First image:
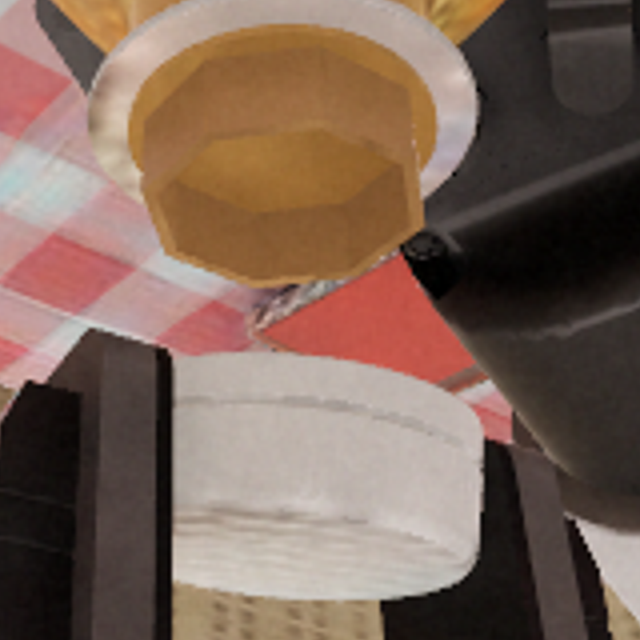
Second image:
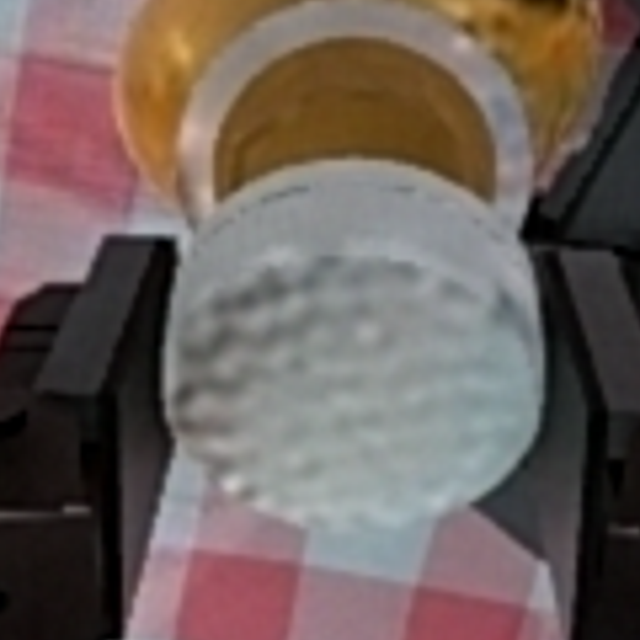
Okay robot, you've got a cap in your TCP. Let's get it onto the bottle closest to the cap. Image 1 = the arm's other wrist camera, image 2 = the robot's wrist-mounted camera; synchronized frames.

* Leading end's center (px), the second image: [354, 310]
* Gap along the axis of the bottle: 24.5 mm
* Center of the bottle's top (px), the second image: [353, 208]
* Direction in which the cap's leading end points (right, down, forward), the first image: [0.08, -0.90, 0.43]

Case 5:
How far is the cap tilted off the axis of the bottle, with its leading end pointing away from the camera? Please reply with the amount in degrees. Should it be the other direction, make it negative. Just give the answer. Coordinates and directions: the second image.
-11.6

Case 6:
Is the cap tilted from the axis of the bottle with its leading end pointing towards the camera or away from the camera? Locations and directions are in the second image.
Towards
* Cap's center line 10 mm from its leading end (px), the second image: [352, 377]
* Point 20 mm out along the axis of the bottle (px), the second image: [352, 287]
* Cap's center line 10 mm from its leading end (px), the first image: [285, 523]
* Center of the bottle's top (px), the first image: [285, 210]
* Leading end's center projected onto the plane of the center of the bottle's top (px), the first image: [286, 212]
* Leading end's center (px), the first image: [293, 420]
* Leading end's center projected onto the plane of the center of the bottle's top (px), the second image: [355, 210]
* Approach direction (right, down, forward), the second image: [0.02, -0.37, 0.93]
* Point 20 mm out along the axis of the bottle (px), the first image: [291, 377]

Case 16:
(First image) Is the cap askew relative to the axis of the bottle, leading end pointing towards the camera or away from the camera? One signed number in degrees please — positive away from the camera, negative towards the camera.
-9.7

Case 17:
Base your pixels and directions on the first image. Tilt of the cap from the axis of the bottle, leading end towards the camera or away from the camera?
Towards

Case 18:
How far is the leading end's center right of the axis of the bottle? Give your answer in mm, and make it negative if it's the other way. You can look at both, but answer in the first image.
+0.1
